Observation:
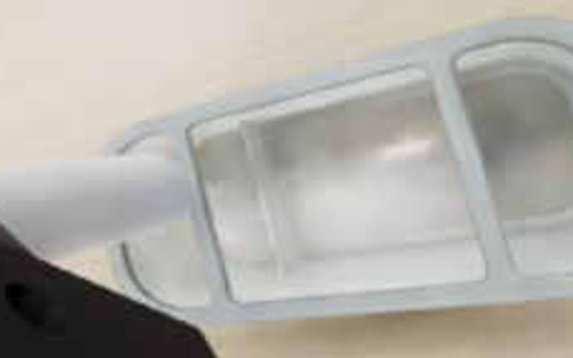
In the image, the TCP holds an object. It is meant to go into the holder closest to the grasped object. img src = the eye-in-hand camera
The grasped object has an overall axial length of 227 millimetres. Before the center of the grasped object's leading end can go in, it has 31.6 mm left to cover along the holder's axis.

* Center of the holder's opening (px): [152, 225]
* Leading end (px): [153, 191]
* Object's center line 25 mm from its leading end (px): [122, 197]
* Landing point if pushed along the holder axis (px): [187, 184]
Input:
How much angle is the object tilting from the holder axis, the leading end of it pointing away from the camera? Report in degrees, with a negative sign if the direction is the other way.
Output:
0.5
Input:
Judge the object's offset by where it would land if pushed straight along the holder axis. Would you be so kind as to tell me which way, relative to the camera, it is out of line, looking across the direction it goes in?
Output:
Toward the camera
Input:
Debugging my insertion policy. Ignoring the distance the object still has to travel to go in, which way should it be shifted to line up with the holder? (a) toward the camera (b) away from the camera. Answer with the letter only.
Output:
b
